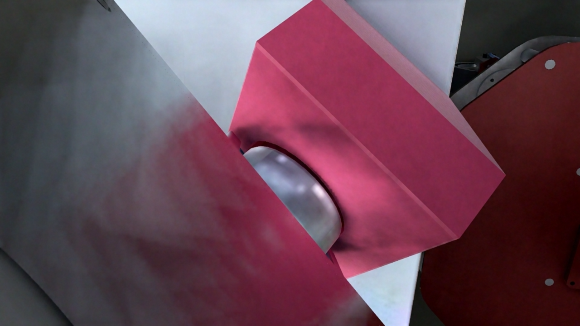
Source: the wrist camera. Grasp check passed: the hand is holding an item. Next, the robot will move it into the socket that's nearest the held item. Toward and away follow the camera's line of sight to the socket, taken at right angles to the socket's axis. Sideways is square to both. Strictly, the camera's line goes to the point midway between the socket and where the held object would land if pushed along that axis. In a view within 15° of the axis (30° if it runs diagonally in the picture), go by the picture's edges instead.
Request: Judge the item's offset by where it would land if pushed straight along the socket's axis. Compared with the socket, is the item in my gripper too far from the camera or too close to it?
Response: It's too close to the camera.
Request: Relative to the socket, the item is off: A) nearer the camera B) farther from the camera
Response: A
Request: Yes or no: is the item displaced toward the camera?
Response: Yes
